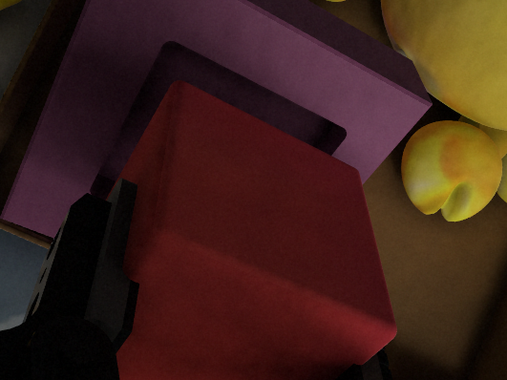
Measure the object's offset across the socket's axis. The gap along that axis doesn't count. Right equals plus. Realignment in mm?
-2.2 mm
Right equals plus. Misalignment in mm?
2.2 mm
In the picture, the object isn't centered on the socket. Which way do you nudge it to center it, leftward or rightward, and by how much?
Leftward, 2.2 mm
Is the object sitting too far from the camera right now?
Yes
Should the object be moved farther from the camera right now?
No
